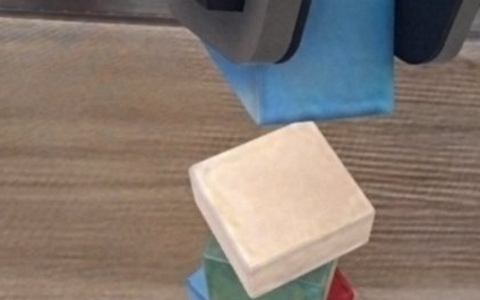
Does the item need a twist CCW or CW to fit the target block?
It needs a 2° twist CW.
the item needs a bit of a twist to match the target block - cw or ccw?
cw
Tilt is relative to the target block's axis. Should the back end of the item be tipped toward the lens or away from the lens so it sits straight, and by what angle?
Toward the lens, 10°
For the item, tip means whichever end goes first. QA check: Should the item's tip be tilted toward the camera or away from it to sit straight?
The tip should be tilted 10° away from the camera.
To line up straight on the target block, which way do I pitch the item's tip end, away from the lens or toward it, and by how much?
Away from the lens, 10°
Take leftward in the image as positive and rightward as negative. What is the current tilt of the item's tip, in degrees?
25°
